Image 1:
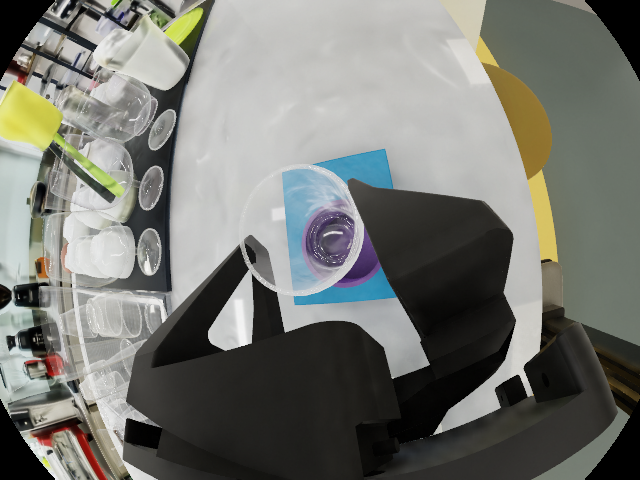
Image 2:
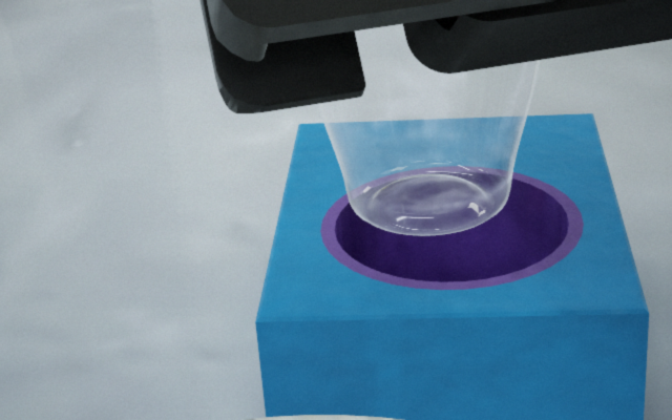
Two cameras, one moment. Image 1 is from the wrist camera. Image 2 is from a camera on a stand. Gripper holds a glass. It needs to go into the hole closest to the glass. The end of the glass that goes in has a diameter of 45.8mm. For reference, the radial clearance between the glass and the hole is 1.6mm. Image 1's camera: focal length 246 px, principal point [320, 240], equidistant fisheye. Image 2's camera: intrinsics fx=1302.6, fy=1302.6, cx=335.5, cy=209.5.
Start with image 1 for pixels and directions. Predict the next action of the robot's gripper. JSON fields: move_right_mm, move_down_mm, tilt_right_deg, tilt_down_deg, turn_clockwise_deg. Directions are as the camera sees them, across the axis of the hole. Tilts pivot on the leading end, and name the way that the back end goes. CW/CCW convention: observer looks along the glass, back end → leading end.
{"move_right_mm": 4.8, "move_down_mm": 2.0, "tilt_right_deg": 0, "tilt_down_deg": 1, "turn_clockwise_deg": 0}

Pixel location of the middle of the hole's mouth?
[342, 243]

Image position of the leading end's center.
[334, 239]

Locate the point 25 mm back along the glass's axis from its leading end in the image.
[320, 235]

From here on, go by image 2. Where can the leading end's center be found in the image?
[428, 205]

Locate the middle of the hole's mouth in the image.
[450, 222]

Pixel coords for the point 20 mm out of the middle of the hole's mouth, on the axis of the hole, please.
[448, 136]

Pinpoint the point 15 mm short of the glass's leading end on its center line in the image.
[426, 140]

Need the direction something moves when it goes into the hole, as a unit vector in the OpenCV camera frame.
[0.07, 0.89, 0.46]

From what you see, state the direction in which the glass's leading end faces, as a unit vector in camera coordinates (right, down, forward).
[0.07, 0.89, 0.45]

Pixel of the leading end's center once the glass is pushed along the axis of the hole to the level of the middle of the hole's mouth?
[429, 217]

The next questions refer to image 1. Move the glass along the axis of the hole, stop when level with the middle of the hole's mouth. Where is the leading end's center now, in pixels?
[335, 240]

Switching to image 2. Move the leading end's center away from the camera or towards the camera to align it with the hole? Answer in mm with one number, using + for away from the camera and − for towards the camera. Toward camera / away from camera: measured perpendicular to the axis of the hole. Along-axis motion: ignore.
-2.6

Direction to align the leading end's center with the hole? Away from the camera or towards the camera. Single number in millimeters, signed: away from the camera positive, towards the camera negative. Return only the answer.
-2.6
